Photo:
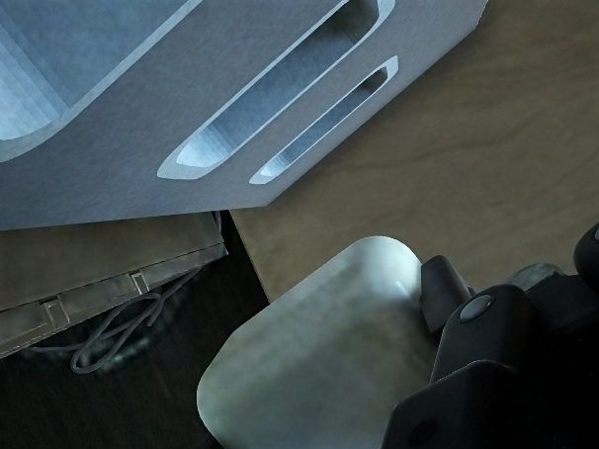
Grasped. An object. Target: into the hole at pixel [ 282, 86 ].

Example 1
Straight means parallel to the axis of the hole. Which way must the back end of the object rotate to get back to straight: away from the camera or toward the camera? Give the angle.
Toward the camera, 8°

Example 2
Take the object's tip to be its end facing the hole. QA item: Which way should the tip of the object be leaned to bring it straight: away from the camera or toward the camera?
The tip should be leaned 8° away from the camera.

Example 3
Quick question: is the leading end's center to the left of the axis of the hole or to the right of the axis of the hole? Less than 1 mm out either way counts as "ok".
left

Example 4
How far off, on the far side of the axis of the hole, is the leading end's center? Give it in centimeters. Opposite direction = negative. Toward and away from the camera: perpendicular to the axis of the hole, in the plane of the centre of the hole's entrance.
-0.45

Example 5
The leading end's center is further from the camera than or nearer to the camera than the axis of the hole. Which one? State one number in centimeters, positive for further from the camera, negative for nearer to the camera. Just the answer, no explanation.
-0.45

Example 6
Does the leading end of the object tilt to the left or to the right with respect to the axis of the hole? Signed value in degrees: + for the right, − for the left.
1

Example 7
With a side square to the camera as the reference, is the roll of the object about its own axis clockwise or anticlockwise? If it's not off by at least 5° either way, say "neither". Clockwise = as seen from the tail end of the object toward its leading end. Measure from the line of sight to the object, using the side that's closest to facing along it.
anticlockwise

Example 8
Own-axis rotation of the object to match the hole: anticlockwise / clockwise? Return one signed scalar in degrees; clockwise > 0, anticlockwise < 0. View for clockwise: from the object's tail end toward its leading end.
8

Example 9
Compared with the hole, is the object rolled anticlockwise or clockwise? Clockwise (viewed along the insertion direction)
anticlockwise

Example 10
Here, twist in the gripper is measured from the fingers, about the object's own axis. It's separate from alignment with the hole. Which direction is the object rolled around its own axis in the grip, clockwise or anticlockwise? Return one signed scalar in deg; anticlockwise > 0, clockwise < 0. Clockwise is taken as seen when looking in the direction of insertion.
7

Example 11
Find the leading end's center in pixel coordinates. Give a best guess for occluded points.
[284, 302]

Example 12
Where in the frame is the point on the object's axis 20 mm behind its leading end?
[351, 385]

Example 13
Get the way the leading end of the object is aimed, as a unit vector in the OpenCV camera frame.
[-0.62, -0.78, -0.10]

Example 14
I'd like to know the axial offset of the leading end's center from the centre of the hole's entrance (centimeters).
3.19

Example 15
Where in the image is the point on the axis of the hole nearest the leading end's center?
[389, 215]

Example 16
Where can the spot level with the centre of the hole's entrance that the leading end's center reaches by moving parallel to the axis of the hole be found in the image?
[174, 167]

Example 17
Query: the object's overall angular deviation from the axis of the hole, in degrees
8
